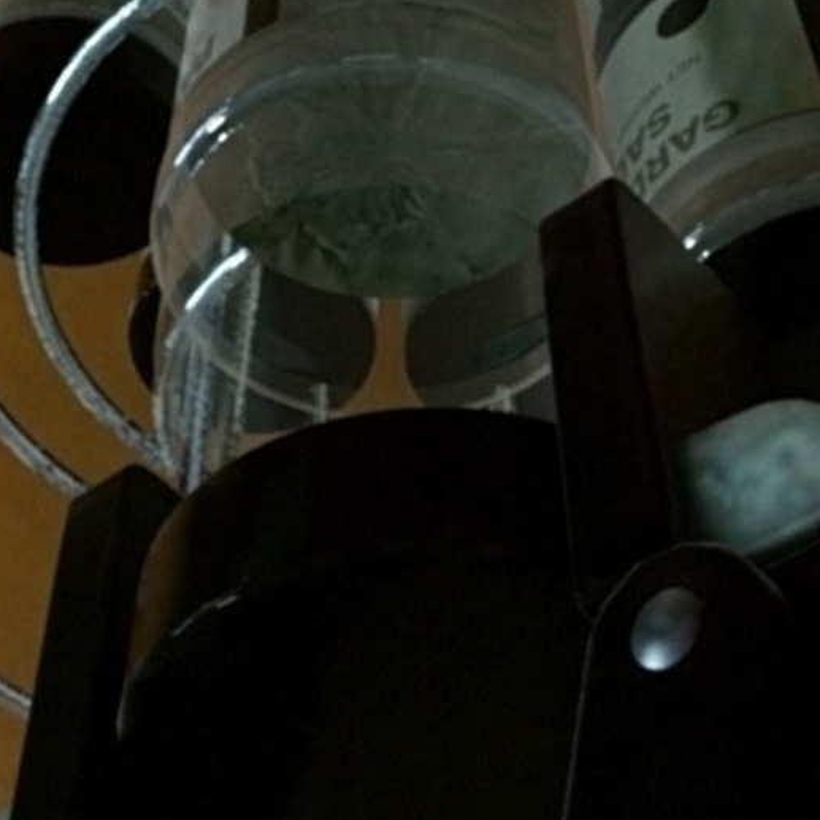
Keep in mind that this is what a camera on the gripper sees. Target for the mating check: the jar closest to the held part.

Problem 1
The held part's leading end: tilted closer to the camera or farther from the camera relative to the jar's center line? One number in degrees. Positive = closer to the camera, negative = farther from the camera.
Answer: 0

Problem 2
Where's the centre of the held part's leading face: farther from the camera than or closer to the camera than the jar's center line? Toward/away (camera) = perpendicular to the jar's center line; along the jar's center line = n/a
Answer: farther

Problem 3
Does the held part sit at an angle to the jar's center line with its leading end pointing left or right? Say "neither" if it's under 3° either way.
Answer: neither

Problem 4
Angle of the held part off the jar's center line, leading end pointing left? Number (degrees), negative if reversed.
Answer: -1

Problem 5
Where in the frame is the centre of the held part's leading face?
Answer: (436, 618)

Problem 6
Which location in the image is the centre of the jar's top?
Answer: (388, 258)

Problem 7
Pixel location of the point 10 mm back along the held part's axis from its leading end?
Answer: (437, 736)

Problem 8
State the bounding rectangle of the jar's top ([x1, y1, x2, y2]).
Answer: [150, 63, 625, 428]

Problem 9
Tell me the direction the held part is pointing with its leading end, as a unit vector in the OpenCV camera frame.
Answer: [0.01, -0.54, 0.84]

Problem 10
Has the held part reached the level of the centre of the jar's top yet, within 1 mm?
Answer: no

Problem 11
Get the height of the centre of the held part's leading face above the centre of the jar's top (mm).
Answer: 38.2

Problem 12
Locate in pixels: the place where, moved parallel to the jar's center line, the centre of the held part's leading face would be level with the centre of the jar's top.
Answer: (428, 278)
